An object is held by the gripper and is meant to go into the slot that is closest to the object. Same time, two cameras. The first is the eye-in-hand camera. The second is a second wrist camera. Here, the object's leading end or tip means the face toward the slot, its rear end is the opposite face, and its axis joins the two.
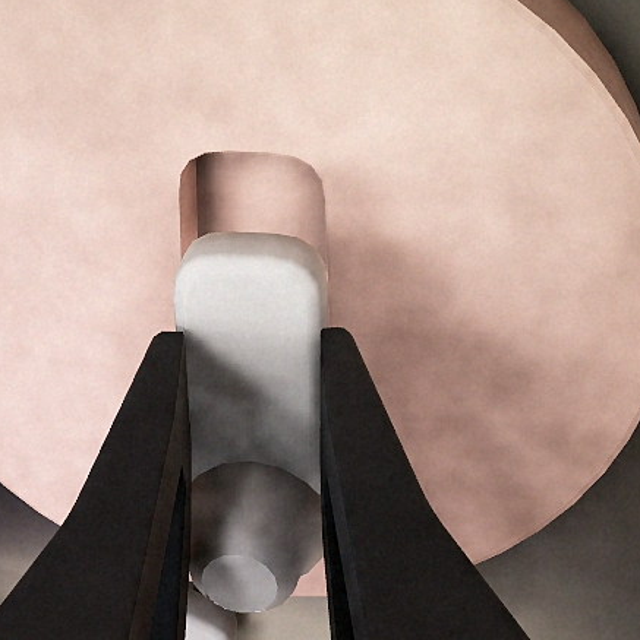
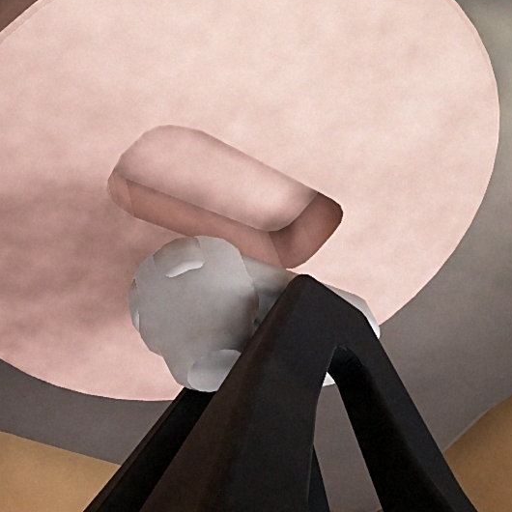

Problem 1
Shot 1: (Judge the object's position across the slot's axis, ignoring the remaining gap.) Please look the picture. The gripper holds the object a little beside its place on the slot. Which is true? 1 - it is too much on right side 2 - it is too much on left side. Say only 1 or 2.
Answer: 1
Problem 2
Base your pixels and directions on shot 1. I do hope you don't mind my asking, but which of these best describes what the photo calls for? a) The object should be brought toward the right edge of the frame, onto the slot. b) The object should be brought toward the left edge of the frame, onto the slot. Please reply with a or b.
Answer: b
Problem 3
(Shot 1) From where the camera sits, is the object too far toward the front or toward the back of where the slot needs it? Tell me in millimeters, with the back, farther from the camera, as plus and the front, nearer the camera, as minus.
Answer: -2 mm
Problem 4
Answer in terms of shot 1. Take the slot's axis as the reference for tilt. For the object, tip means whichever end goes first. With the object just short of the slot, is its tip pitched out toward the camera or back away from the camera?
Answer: Back away from the camera
